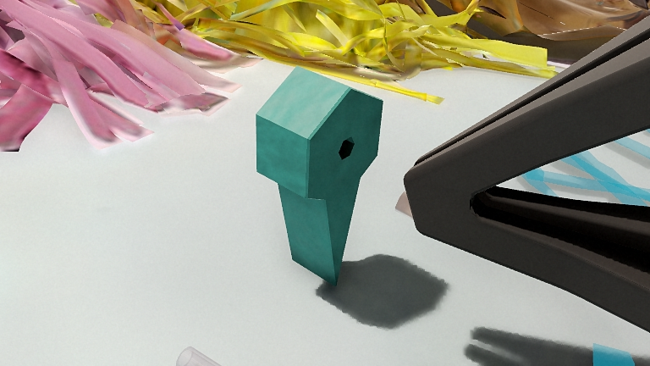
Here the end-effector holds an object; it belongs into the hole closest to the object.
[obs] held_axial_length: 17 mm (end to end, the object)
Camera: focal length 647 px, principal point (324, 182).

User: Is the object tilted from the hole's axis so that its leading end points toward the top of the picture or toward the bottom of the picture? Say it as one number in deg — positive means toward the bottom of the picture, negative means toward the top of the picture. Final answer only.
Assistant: -1
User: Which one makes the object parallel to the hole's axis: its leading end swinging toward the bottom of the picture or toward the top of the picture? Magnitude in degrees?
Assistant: 1 degree down
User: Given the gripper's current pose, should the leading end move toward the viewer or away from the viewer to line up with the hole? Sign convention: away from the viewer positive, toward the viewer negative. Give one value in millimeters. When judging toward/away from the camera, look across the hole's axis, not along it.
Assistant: -3.9
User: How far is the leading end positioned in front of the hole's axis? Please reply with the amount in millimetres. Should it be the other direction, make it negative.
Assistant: -3.9
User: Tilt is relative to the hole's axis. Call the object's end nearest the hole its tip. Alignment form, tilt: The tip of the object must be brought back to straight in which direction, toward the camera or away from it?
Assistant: The tip must be brought back 17° away from the camera.
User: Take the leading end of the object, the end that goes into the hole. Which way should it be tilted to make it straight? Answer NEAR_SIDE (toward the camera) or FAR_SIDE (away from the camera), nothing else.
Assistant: FAR_SIDE
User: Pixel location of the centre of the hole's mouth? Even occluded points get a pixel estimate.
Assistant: (346, 148)
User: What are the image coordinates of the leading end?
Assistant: (399, 200)
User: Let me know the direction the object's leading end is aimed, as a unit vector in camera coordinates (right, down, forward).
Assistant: [-0.86, -0.44, 0.25]
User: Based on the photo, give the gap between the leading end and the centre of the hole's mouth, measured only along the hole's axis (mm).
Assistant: 16.3
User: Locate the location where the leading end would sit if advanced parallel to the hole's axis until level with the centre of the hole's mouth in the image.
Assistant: (343, 173)
